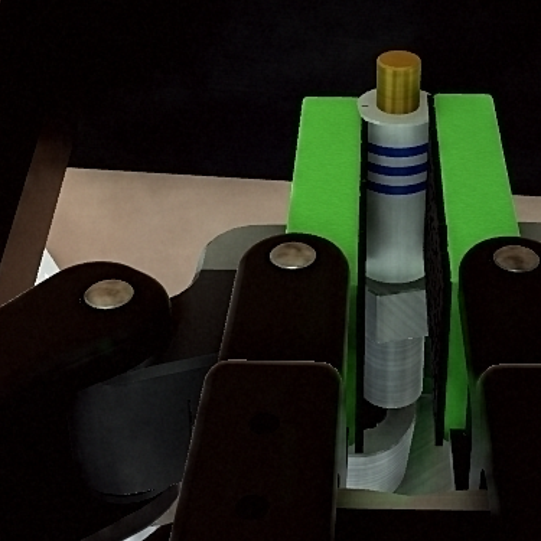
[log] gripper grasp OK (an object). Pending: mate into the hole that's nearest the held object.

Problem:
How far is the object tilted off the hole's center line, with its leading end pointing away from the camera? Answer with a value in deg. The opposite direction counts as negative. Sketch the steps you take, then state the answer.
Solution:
Leading end at [391, 388]
50 mm back along its center line: [397, 111]
If it were straight, that would be at [425, 169]
The difference has a component of 63.8 px further from the camera
At about 5.14 px/mm, that's 63.8 / 5.14 = 12.4 mm
Its rear end leans asin(12.4 / 50) = 14° that way, so its leading end points nearer to the camera
Answer: -14

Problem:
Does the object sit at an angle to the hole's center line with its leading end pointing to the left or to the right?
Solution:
Right
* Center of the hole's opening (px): [356, 401]
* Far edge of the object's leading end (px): [394, 368]
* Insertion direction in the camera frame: [-0.09, 0.72, 0.69]
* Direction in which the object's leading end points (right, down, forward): [-0.02, 0.88, 0.48]
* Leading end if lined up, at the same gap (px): [357, 385]
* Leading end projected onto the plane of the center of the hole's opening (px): [388, 404]
